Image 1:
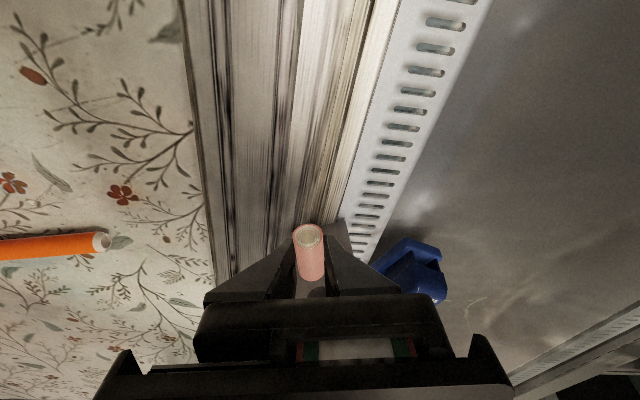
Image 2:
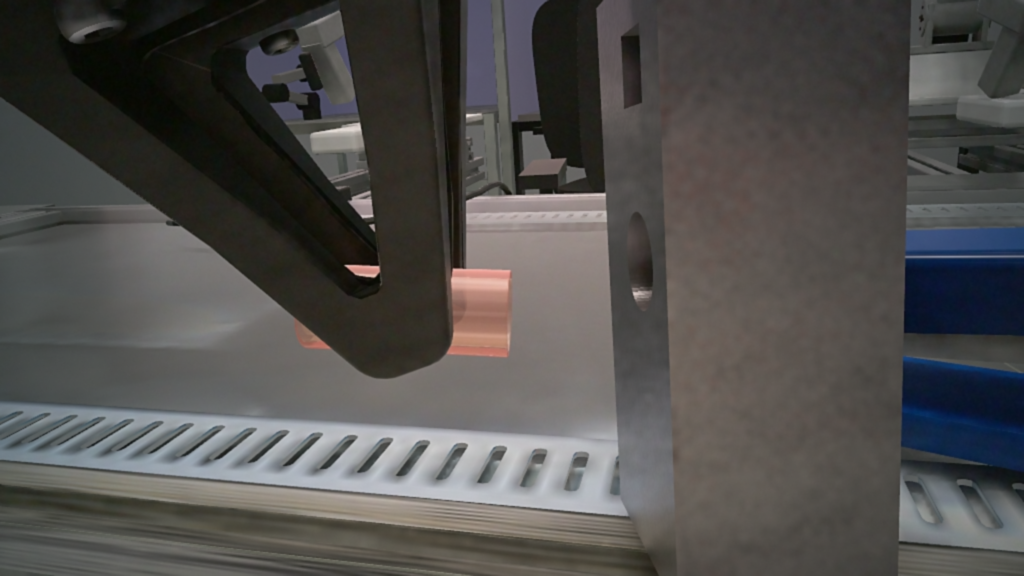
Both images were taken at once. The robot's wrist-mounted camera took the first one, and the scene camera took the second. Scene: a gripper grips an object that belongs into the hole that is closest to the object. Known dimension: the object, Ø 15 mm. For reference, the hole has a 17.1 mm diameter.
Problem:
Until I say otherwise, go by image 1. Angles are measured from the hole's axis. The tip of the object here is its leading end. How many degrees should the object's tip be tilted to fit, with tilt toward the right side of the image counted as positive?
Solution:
6°
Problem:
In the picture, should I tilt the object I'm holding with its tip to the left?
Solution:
No
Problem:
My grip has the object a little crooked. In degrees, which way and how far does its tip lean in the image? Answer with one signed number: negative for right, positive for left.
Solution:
6°
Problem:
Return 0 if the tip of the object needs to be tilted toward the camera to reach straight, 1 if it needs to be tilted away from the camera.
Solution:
0
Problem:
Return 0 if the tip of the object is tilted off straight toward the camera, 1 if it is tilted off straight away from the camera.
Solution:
1
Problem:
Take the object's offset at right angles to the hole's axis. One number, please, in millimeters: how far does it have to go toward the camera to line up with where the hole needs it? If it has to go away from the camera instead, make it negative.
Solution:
+7.0 mm
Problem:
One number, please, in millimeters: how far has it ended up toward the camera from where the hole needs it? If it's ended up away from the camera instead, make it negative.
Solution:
-7.0 mm
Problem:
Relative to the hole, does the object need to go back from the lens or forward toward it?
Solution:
Forward toward the lens, 7.0 mm.
